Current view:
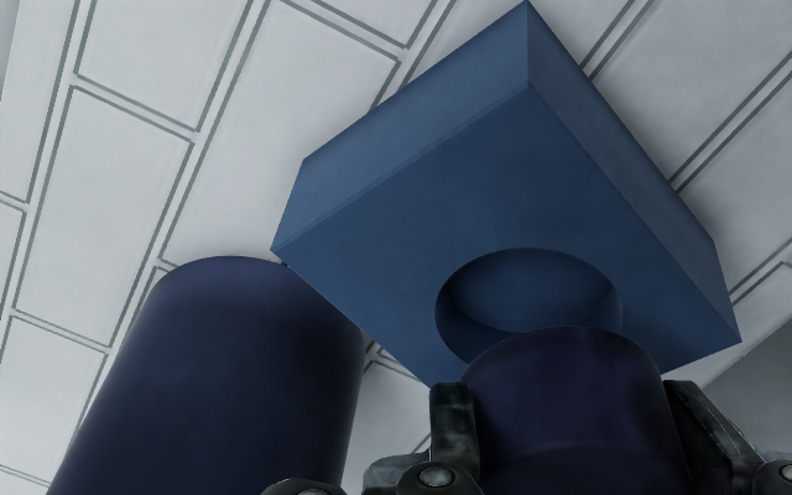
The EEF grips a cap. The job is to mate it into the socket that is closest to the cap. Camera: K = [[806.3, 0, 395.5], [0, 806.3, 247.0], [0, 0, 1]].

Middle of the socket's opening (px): (527, 318)
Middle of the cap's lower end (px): (556, 391)
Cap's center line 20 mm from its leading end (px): (570, 475)
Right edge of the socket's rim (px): (622, 317)
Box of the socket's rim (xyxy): [434, 248, 622, 380]
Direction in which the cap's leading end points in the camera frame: [0.01, -0.67, 0.74]
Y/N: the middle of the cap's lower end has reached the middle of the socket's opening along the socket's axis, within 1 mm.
No
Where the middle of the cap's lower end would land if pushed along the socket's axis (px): (553, 315)
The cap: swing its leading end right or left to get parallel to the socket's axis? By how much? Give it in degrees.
Right, 6.1°
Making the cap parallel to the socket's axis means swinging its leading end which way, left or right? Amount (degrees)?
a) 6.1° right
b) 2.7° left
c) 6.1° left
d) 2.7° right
a
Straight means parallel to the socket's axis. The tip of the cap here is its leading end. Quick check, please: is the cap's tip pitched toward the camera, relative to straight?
Yes
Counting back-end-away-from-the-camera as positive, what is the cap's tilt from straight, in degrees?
2.9 degrees
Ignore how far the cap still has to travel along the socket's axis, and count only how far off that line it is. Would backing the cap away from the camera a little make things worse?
No
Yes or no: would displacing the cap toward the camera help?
No
